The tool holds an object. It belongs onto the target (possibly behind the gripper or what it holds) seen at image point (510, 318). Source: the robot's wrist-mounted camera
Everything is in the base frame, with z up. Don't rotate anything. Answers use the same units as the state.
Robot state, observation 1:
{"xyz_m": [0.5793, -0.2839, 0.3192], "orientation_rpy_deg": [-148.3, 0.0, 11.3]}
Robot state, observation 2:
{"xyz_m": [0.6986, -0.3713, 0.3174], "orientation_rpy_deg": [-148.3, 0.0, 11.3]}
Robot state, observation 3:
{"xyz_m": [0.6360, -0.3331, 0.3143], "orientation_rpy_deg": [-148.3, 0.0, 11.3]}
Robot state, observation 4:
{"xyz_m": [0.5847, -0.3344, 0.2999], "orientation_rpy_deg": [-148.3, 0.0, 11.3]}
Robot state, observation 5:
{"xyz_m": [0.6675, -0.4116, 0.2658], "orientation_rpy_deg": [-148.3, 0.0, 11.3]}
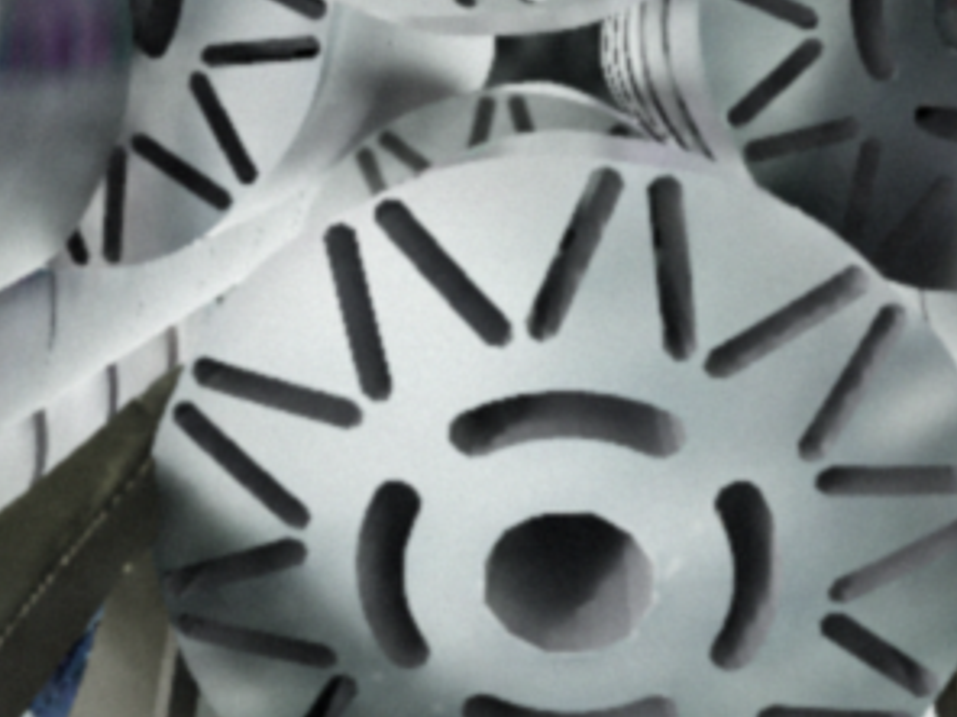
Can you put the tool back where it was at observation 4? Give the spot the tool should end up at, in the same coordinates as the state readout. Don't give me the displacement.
[0.5847, -0.3344, 0.2999]

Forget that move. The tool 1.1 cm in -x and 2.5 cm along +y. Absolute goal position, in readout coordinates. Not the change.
[0.6565, -0.3866, 0.2658]
